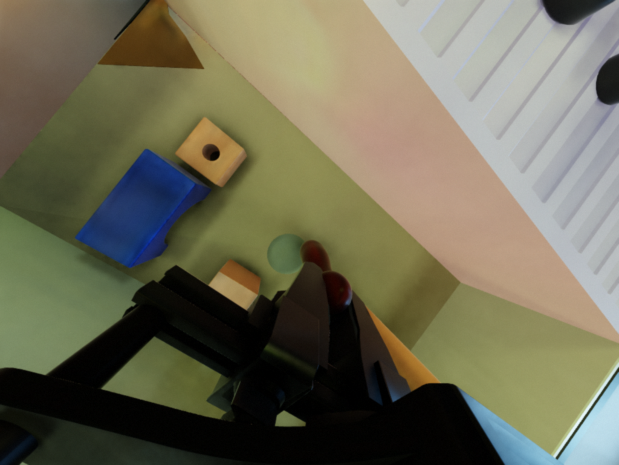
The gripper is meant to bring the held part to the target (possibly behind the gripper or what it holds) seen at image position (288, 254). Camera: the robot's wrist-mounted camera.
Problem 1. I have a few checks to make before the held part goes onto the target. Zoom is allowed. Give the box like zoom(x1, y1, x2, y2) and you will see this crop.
zoom(240, 190, 360, 310)
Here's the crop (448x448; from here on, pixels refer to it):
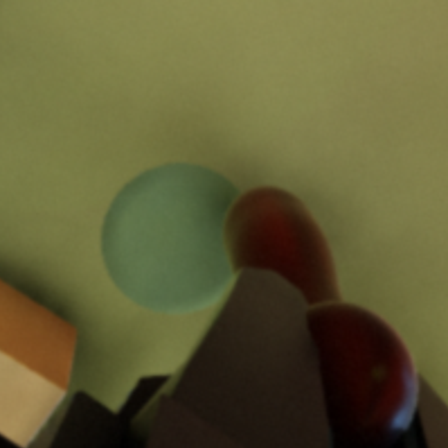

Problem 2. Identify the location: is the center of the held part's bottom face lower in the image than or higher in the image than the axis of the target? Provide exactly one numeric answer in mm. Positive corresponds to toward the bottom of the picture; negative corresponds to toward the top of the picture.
-5

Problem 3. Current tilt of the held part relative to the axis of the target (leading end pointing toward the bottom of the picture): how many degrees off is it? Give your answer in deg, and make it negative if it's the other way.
-4

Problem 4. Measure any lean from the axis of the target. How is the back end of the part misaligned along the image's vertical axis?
Tilted down

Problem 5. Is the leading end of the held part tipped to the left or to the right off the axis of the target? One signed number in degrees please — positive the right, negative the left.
4

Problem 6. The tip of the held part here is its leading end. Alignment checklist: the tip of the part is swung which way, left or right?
right
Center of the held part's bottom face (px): (264, 224)
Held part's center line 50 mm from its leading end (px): (317, 331)
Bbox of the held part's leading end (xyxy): [222, 183, 304, 263]
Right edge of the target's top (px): (255, 236)
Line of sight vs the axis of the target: 15 degrees
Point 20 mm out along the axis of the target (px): (188, 265)

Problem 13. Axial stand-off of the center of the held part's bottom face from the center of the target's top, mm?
Unclear when looking along the axis: probably 9 to 25 mm. A look from the side would settle it.
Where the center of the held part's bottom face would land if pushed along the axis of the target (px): (254, 213)
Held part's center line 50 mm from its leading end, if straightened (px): (341, 304)
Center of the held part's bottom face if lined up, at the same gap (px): (184, 252)
